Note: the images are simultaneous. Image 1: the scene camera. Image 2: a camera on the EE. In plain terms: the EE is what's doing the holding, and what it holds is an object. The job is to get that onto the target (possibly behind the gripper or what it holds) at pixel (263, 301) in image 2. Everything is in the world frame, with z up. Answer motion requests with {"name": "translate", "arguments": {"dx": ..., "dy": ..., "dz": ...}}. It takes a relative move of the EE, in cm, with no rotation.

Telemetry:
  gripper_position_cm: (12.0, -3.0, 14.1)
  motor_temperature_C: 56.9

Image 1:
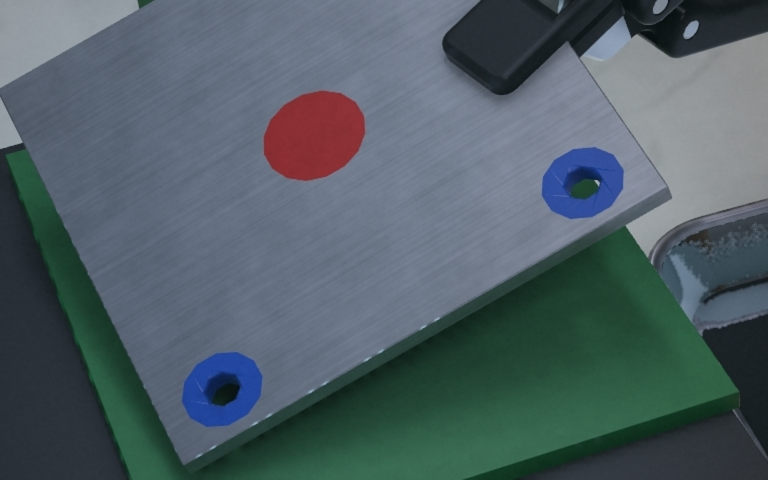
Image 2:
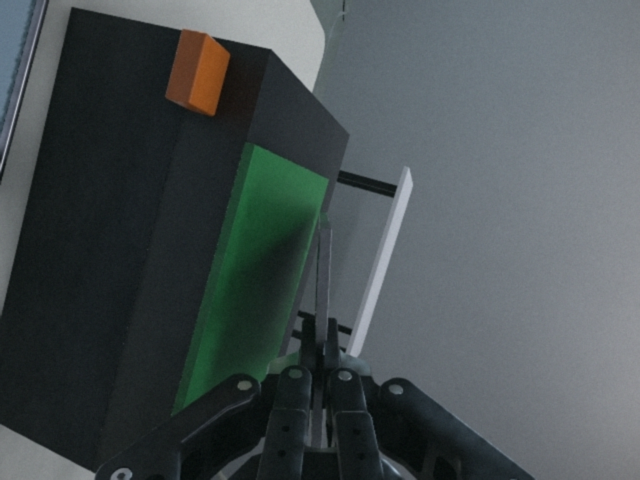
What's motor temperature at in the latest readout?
56.9 C
